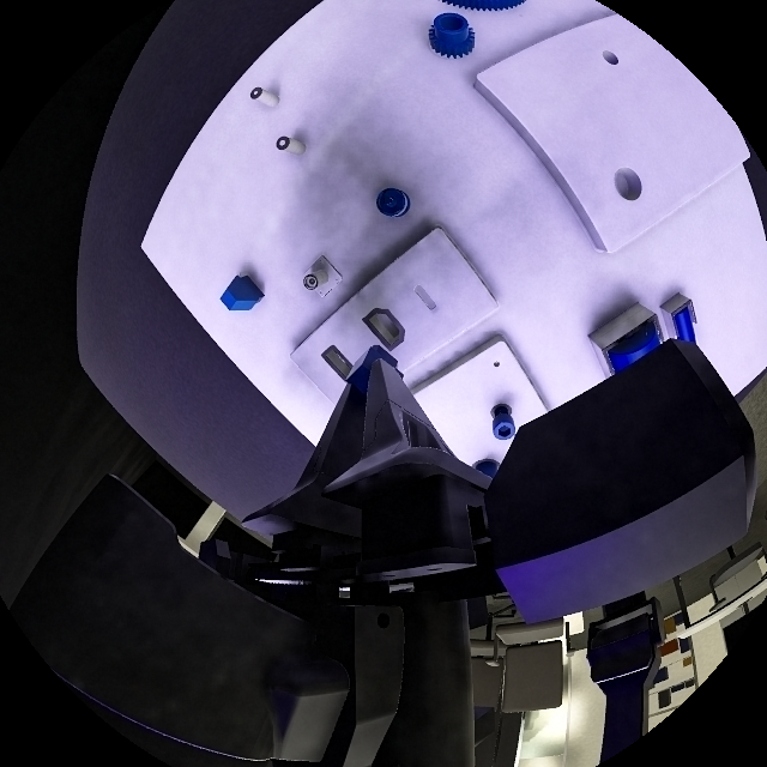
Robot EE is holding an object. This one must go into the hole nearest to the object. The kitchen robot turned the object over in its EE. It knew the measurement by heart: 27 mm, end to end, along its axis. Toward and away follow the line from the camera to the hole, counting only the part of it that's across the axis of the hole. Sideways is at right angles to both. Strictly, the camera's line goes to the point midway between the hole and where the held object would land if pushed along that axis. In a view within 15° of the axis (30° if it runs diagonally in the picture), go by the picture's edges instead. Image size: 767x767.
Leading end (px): (383,357)
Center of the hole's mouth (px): (385,327)
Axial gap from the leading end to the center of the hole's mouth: 15 mm
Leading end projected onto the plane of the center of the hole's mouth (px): (389,346)
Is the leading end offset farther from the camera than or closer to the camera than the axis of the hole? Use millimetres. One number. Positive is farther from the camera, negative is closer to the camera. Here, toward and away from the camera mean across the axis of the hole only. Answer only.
+9
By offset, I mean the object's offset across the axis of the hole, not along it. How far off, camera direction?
9 mm too far from the camera.
